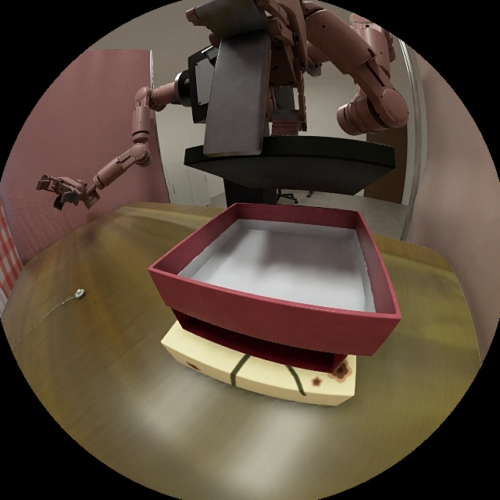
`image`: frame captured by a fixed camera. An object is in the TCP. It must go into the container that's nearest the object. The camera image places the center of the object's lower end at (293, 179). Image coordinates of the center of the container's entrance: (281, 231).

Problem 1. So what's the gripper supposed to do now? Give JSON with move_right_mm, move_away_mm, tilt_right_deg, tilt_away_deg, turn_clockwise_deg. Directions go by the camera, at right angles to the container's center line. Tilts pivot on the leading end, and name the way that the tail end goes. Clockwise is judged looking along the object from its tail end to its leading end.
{"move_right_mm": -5.9, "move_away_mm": -24.9, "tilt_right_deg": -5, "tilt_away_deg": -20, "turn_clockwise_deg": 1}
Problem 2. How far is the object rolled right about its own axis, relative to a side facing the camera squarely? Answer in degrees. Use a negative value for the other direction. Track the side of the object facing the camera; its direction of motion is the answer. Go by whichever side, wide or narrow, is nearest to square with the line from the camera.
-8
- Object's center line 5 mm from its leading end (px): (293, 170)
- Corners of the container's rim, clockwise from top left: (150, 267), (236, 203), (358, 211), (397, 315)
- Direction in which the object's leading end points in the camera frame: [-0.06, 0.98, 0.21]
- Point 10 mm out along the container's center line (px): (281, 209)
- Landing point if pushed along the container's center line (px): (293, 212)
